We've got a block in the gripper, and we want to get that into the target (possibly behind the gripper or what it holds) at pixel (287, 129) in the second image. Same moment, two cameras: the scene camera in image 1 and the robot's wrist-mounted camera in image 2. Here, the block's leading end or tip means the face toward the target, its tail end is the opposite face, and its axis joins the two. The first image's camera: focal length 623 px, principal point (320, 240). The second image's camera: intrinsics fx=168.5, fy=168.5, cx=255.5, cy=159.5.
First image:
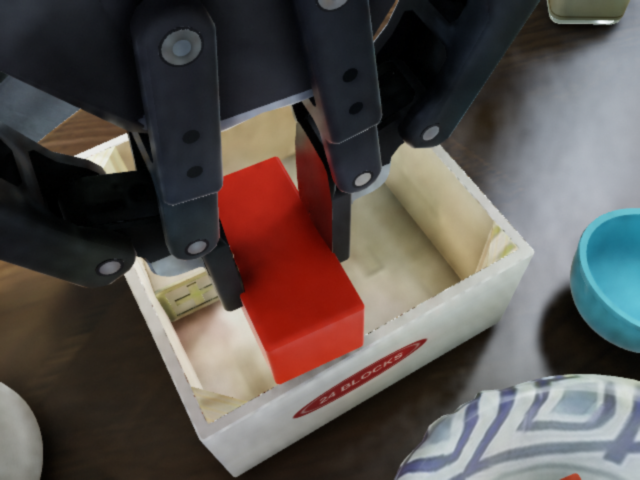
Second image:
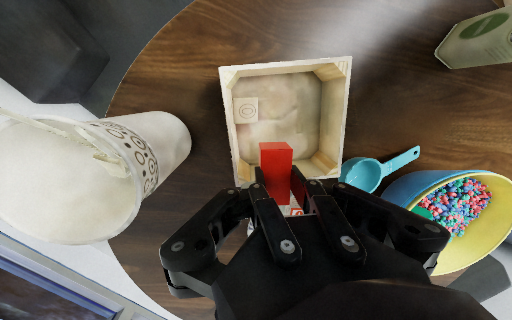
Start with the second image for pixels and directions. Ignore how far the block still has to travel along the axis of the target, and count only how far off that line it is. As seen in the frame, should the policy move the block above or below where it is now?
Above

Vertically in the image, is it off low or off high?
Low

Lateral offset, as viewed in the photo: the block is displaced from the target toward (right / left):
Left

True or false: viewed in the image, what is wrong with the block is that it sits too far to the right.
False
